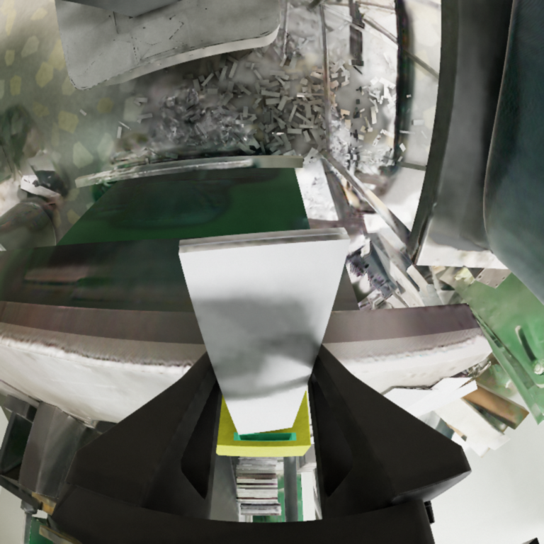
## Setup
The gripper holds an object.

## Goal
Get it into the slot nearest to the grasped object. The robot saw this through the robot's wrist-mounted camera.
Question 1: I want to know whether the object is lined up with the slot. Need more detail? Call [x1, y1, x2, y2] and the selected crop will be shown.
[150, 290, 330, 470]
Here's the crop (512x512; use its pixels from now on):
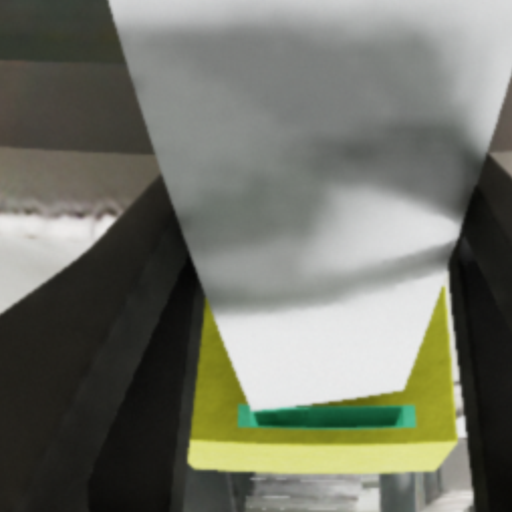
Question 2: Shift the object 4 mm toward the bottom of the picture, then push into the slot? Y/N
No. Twist the object 9° clockwise, as seen from its back end. Then make that move, and push it straight in.
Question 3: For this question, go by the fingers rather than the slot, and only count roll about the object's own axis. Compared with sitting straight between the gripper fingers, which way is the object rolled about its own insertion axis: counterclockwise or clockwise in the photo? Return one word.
counterclockwise
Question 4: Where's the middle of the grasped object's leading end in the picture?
x=326, y=394
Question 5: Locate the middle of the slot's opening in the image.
x=326, y=417
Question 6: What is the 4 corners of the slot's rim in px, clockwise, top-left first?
x=250, y=406, x=402, y=406, x=403, y=426, x=249, y=425
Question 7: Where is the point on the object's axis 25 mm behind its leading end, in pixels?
x=326, y=367
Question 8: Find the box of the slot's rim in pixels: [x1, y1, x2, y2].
[249, 406, 403, 426]
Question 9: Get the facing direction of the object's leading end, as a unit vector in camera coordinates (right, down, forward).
[-0.02, 0.73, 0.68]
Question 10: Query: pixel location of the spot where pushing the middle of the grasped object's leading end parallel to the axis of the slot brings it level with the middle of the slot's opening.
x=326, y=403
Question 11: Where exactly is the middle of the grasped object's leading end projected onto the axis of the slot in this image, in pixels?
x=326, y=409
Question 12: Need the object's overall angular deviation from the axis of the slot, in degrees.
1
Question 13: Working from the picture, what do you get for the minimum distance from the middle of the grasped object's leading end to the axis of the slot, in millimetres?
4
